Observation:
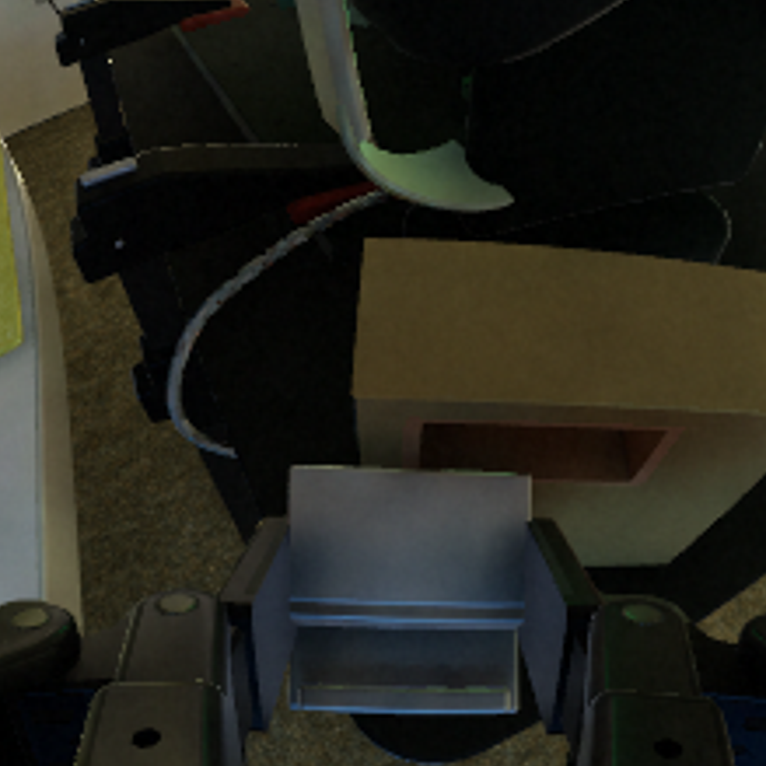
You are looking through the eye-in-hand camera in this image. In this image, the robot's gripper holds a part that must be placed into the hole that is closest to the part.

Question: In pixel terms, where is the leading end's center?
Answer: (409, 485)
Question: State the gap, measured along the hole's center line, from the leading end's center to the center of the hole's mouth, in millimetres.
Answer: 2.9 mm
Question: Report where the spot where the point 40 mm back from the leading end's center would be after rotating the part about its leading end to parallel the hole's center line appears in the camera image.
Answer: (406, 699)
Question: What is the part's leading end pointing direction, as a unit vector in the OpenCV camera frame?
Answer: [0.01, -0.93, 0.38]
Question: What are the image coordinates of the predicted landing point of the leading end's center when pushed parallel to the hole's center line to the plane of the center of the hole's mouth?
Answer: (409, 471)
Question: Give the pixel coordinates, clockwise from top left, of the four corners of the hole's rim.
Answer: (422, 422), (668, 430), (631, 481), (417, 477)
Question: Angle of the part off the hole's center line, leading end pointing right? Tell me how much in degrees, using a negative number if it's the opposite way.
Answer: 1.1
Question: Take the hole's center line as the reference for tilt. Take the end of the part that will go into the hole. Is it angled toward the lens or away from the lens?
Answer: Toward the lens
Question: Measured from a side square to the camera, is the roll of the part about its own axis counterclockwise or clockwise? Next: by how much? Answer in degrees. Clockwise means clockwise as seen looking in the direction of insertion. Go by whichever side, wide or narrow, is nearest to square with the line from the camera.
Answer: clockwise, 2.3°
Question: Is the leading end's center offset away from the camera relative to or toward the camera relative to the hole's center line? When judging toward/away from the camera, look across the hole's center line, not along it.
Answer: away
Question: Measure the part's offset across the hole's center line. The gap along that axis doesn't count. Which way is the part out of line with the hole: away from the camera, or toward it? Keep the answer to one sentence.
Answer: It is out of line away from the camera.
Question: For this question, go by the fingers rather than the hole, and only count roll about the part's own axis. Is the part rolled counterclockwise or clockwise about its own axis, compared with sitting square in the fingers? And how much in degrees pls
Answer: clockwise, 2.3°
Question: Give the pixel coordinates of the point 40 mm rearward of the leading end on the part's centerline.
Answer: (405, 700)
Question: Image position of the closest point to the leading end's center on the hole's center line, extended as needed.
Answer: (540, 469)
